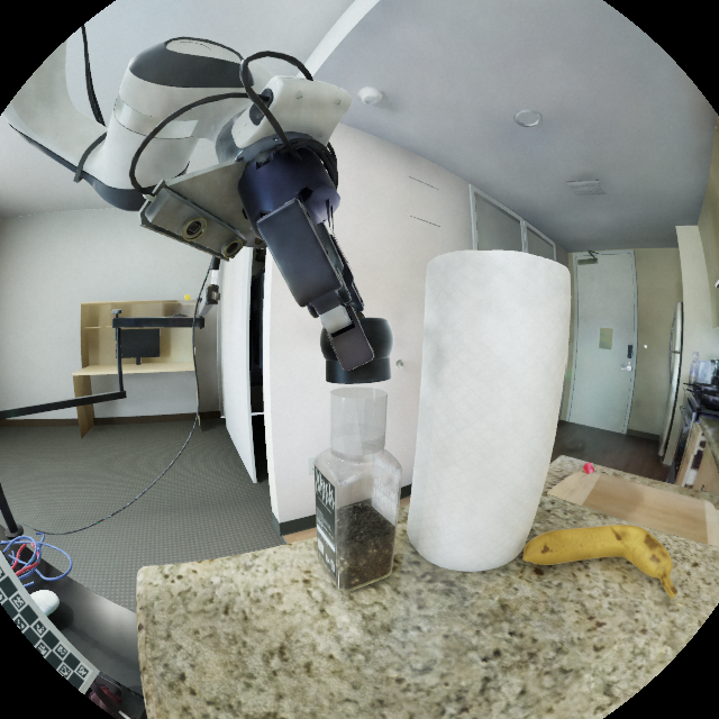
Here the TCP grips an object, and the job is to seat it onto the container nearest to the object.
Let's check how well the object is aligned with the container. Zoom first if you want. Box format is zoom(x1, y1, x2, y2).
zoom(300, 330, 420, 450)
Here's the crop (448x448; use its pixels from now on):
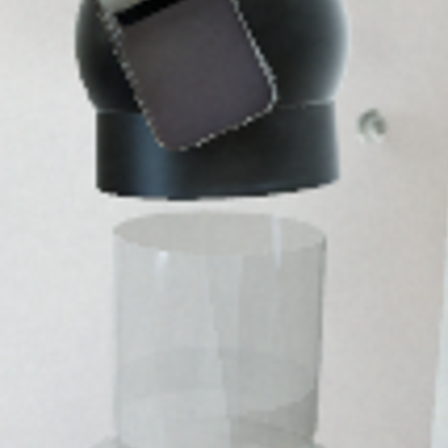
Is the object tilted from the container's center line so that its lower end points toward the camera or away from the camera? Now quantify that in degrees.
2 degrees toward
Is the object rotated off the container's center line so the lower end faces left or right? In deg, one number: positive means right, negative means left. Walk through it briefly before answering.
Lower end at x=219, y=182
10 mm back along its center line: x=216, y=131
If it were straight, that would be at x=220, y=131
The difference has a component of 3.6 px left
At about 5.16 px/mm, that's 3.6 / 5.16 = 0.7 mm
Its top leans asin(0.7 / 10) = 4° that way, so its lower end points right
Answer: 4
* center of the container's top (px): x=219, y=230
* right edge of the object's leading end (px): x=340, y=176
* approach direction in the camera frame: [-0.03, 0.99, 0.10]
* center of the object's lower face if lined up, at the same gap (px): x=220, y=181
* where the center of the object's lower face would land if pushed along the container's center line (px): x=217, y=231
